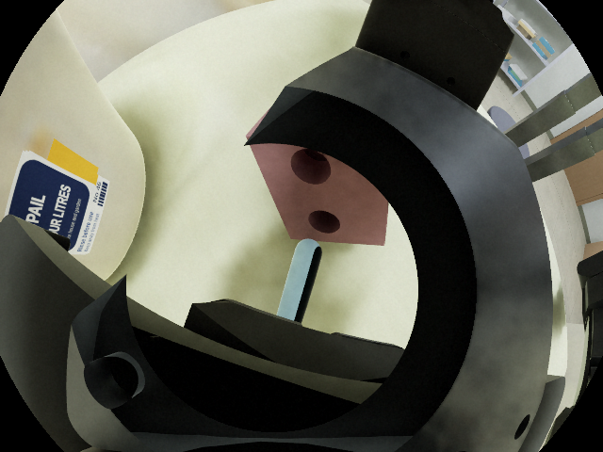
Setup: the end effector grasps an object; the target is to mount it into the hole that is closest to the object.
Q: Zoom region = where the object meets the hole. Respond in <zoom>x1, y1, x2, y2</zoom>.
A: <zoom>250, 190, 390, 330</zoom>
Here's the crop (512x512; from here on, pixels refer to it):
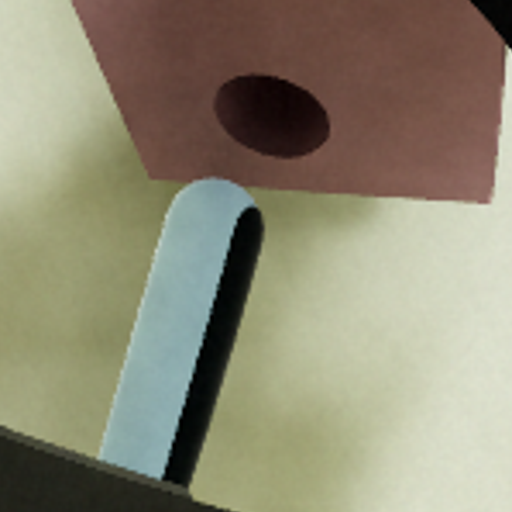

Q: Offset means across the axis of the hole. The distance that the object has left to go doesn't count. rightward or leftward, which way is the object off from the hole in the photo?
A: leftward

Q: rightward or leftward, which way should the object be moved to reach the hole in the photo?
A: rightward

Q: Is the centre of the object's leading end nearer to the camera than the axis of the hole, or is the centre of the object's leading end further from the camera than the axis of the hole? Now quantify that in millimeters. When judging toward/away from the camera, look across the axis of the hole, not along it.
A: 7 mm further

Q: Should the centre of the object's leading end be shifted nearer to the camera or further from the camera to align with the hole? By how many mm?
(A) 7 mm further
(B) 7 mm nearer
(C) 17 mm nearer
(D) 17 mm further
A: B

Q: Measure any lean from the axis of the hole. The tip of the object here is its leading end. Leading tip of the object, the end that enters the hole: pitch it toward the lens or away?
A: Away

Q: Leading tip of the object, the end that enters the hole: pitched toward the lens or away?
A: Toward the lens

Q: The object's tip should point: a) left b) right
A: a

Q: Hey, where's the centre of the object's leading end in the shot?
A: (226, 185)

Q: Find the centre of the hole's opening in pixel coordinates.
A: (271, 118)

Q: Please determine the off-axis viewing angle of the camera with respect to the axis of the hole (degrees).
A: 52

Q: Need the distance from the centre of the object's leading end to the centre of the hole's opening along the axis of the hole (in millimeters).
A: 8

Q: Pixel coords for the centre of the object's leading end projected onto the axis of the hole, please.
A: (260, 163)

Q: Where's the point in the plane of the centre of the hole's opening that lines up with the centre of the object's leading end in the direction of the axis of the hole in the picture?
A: (238, 142)

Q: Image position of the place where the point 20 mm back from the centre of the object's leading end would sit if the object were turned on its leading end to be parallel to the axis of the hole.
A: (191, 314)
